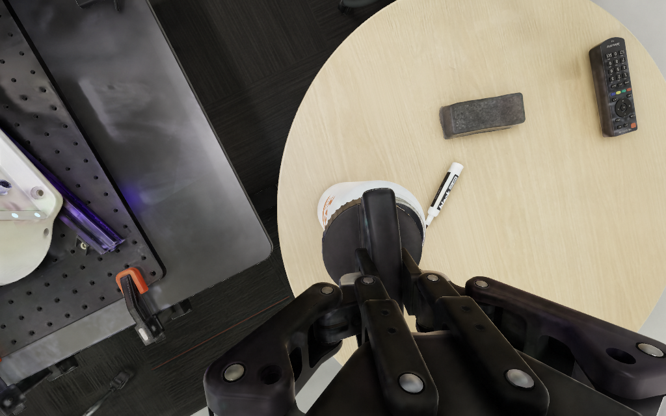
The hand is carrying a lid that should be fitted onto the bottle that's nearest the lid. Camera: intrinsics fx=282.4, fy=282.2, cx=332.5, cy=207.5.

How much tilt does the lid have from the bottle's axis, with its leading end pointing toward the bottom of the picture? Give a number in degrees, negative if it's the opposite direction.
-6

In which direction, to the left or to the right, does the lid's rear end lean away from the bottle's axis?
left

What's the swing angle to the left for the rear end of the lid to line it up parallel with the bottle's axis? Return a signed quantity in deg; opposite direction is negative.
-4

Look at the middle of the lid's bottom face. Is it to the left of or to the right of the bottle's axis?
left

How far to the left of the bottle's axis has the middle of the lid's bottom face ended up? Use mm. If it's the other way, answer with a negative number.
24.2

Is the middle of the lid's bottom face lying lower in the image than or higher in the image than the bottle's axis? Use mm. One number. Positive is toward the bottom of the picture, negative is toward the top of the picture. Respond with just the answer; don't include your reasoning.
0.9
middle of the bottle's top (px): [391, 235]
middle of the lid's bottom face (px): [367, 241]
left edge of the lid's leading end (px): [321, 241]
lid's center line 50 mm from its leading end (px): [381, 267]
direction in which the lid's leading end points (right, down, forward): [-0.04, -0.18, 0.98]
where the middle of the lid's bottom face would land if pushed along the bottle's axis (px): [362, 237]
